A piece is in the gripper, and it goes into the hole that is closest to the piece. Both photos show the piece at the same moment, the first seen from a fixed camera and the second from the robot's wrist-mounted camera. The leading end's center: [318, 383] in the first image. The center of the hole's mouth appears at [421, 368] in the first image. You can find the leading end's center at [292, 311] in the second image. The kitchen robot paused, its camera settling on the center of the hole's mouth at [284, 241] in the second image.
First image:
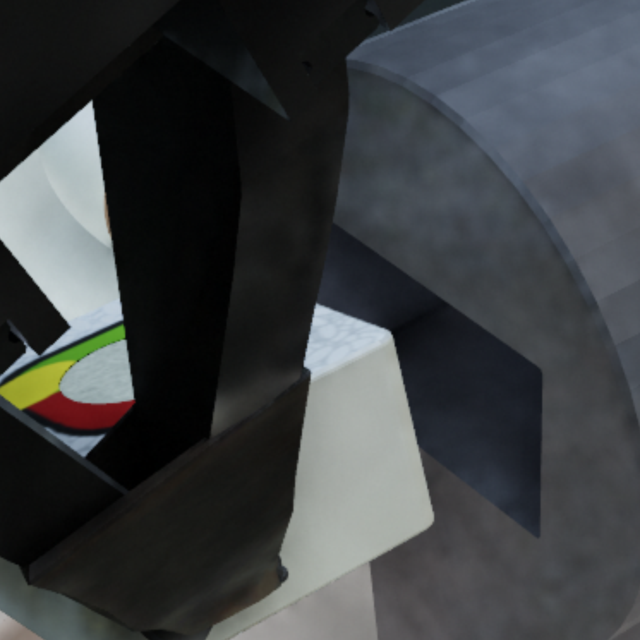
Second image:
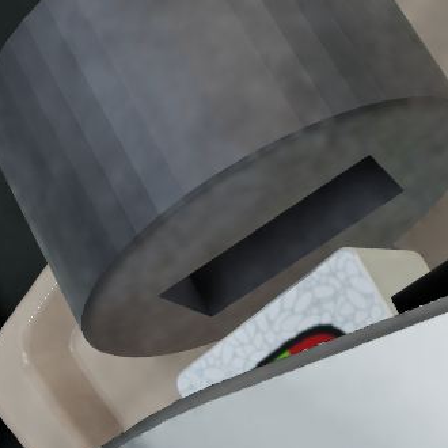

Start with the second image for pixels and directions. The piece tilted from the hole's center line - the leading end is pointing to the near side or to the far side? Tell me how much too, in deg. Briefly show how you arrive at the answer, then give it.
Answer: If it were straight, the piece would be seen about 73° from end-on
It's seen about 74° from end-on
Its back end leans 74 - 73 = 1° to the far side, so its leading end points to the near side
Answer: near side, 1°
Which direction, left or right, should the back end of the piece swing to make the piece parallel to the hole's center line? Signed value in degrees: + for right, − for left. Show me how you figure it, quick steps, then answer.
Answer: Leading end at [292, 311]
10 mm back along its center line: [323, 366]
If it were straight, that would be at [323, 366]
The difference has a component of 0.1 px left
At about 6.61 px/mm, that's 0.1 / 6.61 = 0.0 mm
Its back end leans asin(0.0 / 10) = 0° that way
Answer: 0
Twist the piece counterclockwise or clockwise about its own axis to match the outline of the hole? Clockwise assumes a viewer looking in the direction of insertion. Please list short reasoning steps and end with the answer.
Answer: Across its leading end, its midline runs from [210, 374] to [381, 242]
Matched to the hole, that would run from [194, 373] to [393, 246]
So it's rolled about 16° counterclockwise
Answer: clockwise
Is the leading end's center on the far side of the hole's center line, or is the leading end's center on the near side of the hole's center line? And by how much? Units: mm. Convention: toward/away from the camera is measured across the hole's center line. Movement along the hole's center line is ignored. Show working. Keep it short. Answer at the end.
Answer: The second image: leading end at [292, 311], hole at [284, 241]
The first image: leading end at [318, 383], hole at [421, 368]
Let g be the gap along the axis, d the offset away from the second image's camera, and s the offset to the right in the second image
s ≈ -4.3 mm
In the second image it looks 9.8 mm out along the axis: 0.94 g + 0.34 d = 9.8
In the first image it looks -3.5 mm across the axis (down is positive): 0.57 d + 0.82 s = -3.5
Solving: g = 10.4 mm, d = 0.0 mm
Answer: 0.0 mm
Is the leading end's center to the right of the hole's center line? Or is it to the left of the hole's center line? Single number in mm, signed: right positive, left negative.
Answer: -4.3
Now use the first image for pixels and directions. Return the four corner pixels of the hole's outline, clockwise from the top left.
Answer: [309, 205], [542, 369], [539, 540], [317, 368]
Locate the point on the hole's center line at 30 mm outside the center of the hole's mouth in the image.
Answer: [184, 488]
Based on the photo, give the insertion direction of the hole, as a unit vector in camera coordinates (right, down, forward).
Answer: [0.75, -0.35, 0.56]
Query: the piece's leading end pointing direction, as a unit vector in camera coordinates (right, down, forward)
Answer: [0.75, -0.36, 0.56]
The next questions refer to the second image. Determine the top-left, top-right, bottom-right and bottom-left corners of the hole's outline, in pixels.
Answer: [157, 296], [369, 154], [404, 190], [211, 317]
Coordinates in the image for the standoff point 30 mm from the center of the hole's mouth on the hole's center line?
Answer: [379, 406]
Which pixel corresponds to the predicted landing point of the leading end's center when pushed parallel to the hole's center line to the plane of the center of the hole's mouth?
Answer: [260, 256]
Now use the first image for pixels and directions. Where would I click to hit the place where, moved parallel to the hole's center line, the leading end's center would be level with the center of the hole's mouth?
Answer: [396, 345]
